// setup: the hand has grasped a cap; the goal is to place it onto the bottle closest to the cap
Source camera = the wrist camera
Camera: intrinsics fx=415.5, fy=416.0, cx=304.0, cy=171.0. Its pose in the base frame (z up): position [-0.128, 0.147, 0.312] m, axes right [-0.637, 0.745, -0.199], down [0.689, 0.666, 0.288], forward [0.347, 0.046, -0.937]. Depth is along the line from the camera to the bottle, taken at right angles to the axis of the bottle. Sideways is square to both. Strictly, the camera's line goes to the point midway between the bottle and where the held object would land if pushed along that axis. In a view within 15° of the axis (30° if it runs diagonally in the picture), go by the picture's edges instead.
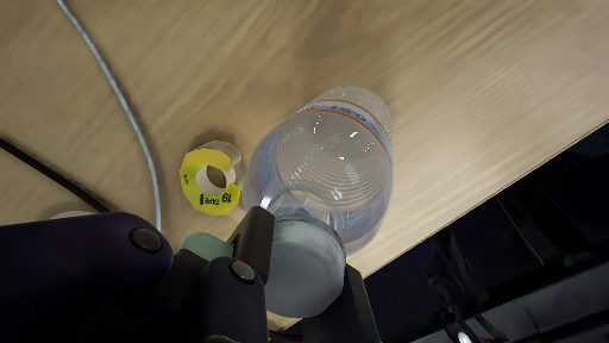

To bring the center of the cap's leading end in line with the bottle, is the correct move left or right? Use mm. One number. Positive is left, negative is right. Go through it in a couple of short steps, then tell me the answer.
Leading end at [297, 254], bottle at [292, 234]
Gap along the axis ≈ 12.2 mm
Pushed straight on, it lands at [305, 236]
Its miss has a component of 12.0 px right
Scale that way ≈ 3.07 px/mm
Offset = 12.0 / 3.07 = 3.9 mm
Answer: 3.9
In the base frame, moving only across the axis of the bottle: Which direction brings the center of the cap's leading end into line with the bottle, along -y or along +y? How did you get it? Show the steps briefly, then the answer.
Move right ≈ -3.9 mm, along [-0.29, 0.96, 0.00]
Move farther from the camera ≈ 1.5 mm, along [0.96, 0.29, 0.00]
y: -3.9 × 0.96 + 1.5 × 0.29 = -3.3 mm
Answer: -y
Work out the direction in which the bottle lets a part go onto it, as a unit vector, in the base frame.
[0.00, 0.00, -1.00]
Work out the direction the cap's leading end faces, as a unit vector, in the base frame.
[-0.06, -0.19, -0.98]
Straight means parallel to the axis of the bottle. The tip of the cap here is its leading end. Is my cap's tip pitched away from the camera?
No.
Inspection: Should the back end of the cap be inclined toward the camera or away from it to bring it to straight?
The back end should be inclined 7° toward the camera.
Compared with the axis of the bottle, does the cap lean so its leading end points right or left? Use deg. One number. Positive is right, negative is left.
-9
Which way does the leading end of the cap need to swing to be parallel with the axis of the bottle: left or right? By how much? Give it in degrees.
9 degrees right
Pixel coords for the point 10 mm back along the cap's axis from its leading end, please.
[293, 277]
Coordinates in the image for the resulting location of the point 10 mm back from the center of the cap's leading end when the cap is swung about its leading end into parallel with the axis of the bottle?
[289, 271]
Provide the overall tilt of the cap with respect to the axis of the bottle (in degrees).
12
